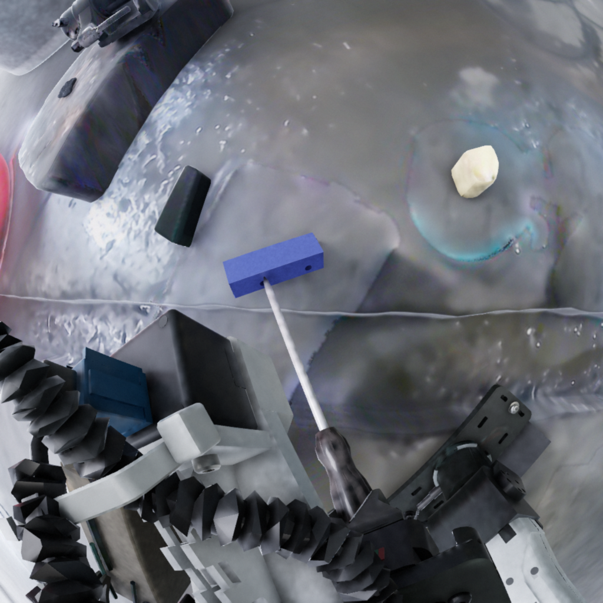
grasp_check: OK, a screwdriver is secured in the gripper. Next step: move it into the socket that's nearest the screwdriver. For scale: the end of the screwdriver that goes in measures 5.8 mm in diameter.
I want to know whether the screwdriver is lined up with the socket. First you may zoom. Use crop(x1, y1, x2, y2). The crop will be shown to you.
crop(210, 220, 310, 320)
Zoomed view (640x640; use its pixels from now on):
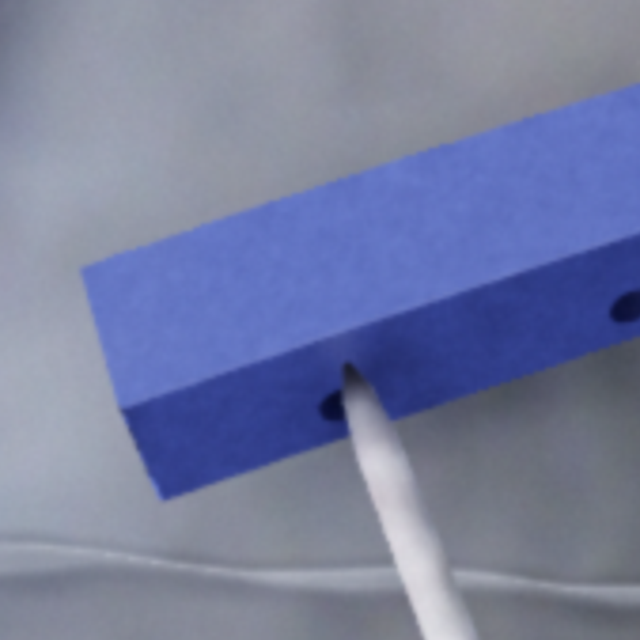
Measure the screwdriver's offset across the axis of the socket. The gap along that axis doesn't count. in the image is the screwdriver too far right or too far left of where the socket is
too far right
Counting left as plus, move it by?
2 mm
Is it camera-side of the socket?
Yes.
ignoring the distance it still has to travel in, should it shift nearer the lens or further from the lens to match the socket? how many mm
further from the lens, 9 mm
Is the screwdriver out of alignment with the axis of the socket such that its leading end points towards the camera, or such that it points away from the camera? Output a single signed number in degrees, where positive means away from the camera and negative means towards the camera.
+8.6
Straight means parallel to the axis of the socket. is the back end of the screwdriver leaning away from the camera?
no
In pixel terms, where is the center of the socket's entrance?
(342, 405)
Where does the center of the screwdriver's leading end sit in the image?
(347, 365)
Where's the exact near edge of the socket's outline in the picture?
(337, 391)
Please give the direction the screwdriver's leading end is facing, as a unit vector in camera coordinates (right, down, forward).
[-0.33, -0.69, 0.65]
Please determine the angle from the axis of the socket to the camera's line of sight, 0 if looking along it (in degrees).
52.3
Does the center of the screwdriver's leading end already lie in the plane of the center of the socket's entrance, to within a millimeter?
yes
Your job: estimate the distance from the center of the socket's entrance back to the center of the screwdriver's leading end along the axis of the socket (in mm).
1
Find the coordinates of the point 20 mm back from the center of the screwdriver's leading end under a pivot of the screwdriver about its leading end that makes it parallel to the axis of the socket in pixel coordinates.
(391, 480)
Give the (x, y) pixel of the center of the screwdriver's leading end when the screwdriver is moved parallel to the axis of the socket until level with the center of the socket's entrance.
(345, 361)
